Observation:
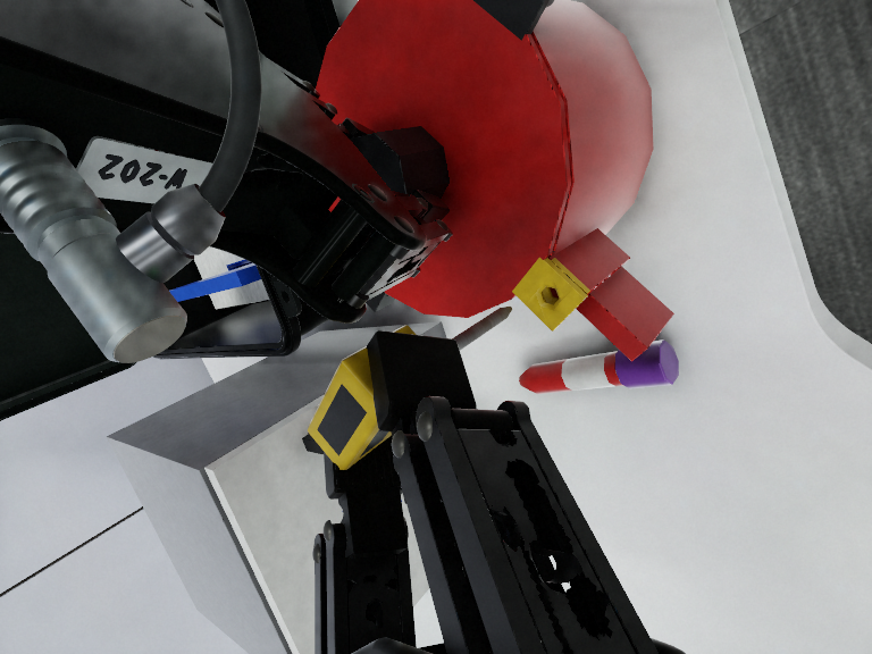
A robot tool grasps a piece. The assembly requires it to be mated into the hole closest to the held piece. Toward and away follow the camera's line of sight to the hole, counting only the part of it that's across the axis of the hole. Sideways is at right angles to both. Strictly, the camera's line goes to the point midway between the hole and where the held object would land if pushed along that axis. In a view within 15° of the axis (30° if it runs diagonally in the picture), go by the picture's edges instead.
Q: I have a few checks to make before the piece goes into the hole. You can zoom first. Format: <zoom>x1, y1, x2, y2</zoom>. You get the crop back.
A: <zoom>470, 250, 600, 380</zoom>
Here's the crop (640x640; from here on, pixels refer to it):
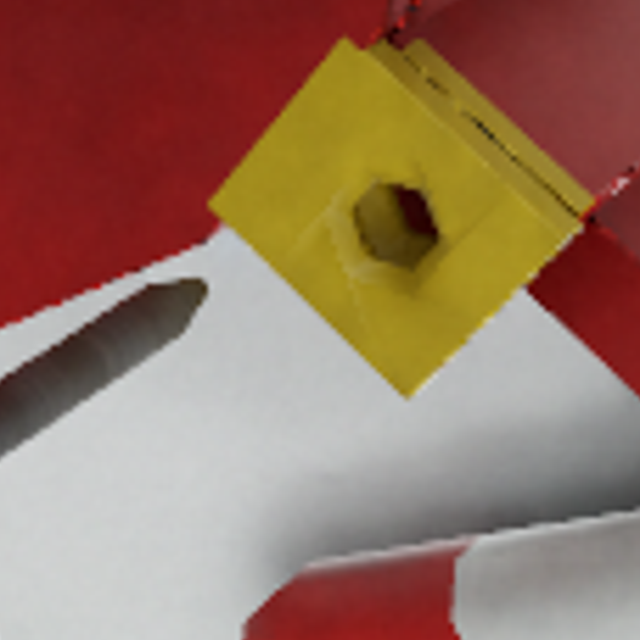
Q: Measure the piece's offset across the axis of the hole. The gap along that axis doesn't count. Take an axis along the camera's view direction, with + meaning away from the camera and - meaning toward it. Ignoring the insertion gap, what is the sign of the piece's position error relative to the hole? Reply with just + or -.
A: +
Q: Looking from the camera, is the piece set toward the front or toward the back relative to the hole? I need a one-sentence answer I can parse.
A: It is set toward the back.
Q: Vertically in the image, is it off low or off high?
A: High
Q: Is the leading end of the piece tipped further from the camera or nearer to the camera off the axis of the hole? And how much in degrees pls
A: 1° further
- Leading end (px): (200,286)
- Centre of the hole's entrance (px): (385,231)
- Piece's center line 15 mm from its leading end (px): (75,368)
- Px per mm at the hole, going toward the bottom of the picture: 14.8
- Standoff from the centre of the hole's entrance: 14.3 mm
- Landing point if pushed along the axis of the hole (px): (306,214)
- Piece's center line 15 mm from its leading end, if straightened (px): (74,372)
